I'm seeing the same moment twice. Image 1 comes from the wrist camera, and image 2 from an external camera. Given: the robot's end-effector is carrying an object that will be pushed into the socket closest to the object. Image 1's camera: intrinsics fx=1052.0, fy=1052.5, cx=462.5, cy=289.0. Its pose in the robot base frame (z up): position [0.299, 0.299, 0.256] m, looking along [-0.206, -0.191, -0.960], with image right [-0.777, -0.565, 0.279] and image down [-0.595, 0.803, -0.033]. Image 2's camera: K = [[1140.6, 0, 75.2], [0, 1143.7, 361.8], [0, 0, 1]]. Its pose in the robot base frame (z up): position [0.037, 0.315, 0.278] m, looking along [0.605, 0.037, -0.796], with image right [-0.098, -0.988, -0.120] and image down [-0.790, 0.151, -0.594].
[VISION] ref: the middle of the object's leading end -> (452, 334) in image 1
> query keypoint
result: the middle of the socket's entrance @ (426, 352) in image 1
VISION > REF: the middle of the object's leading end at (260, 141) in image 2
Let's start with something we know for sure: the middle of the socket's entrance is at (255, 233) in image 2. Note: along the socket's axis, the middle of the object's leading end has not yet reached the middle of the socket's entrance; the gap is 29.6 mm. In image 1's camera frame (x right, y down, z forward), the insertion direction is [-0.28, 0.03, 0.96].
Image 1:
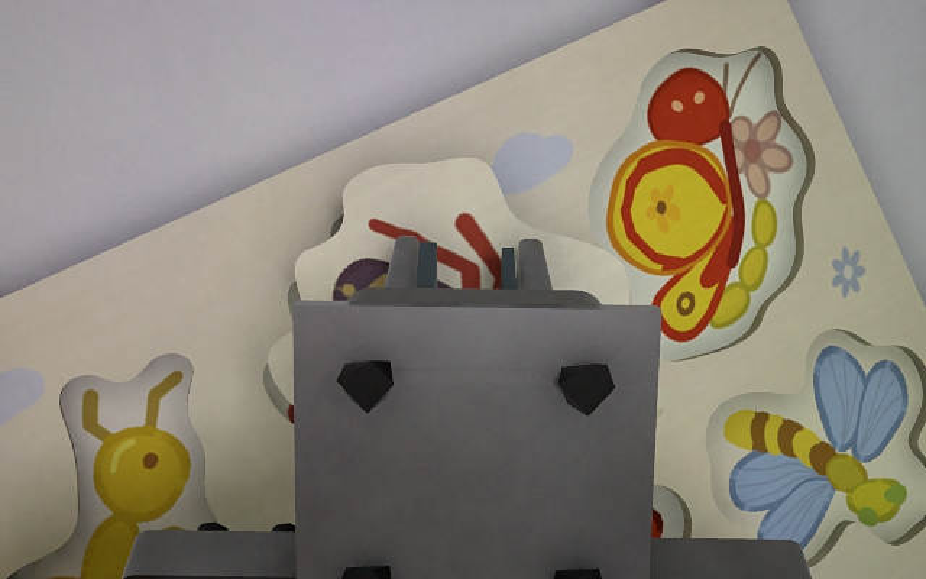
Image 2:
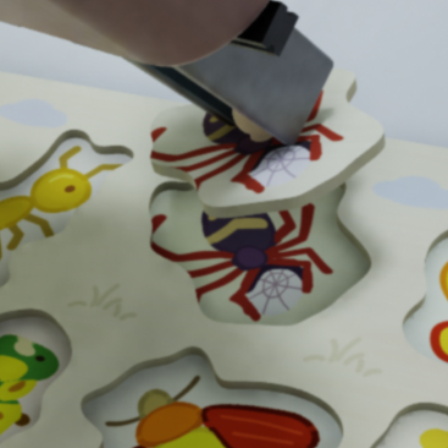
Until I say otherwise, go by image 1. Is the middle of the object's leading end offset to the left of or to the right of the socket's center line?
Left
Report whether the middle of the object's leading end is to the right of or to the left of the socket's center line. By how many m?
0.0024 m left
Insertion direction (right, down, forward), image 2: [0.12, 0.59, 0.80]
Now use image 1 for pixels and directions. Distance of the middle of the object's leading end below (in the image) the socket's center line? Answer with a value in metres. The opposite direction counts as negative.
-0.0041
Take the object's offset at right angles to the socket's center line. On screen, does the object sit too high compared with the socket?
Yes
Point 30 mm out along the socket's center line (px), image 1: (466, 356)
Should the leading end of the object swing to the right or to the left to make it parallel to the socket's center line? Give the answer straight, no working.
Left
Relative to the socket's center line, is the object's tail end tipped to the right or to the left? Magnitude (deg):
16° left
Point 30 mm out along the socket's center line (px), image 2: (256, 153)
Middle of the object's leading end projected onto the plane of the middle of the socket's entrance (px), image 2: (259, 221)
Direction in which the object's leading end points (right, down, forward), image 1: [-0.01, 0.03, 1.00]
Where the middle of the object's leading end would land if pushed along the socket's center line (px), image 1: (414, 333)
